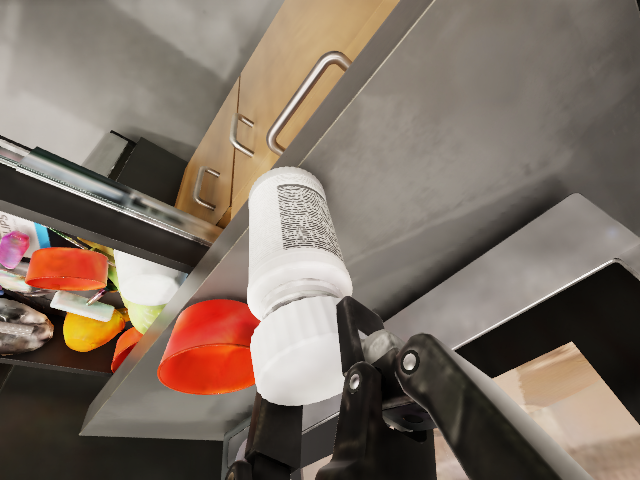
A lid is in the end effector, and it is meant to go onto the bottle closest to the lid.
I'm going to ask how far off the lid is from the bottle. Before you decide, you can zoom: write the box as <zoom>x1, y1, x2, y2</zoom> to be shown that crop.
<zoom>220, 250, 390, 420</zoom>
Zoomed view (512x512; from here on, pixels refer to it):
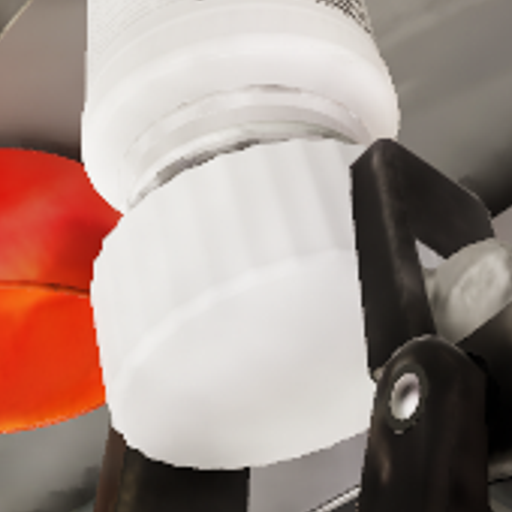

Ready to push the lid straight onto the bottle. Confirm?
No. Tilt the lid's back end 6° left and 5° away from the camera, pivoting on its leading end. Move the lid 0.06 cm left. Then push it straight on.

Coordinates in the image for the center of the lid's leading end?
(263, 257)

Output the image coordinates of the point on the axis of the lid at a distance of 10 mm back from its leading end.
(280, 315)

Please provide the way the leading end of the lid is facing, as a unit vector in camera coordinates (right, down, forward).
[-0.27, -0.59, 0.76]

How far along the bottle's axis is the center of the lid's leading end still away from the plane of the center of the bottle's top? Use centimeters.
0.60 cm

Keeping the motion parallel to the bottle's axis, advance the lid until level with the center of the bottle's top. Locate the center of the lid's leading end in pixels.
(258, 222)
